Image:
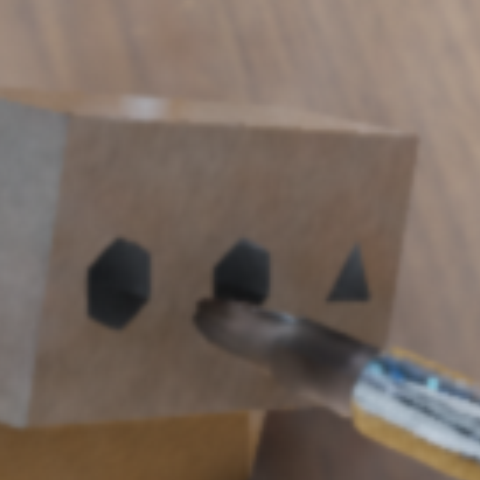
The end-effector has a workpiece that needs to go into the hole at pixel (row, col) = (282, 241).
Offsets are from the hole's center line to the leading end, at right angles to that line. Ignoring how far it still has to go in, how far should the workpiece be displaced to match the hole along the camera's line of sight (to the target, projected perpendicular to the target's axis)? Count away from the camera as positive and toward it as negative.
+9.5 mm
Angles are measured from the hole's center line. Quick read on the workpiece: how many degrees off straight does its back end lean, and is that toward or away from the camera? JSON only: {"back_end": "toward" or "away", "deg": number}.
{"back_end": "toward", "deg": 2}
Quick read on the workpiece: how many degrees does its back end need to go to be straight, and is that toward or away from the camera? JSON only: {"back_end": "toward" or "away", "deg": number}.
{"back_end": "away", "deg": 2}
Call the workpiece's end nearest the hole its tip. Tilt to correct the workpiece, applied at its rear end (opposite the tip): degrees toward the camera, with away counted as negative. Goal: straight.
-2°
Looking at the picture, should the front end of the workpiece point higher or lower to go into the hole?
lower
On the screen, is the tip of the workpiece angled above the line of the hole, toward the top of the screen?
Yes
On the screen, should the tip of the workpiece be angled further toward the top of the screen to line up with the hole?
No
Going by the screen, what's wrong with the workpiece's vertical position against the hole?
It's low
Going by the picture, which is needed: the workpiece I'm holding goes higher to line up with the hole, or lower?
higher
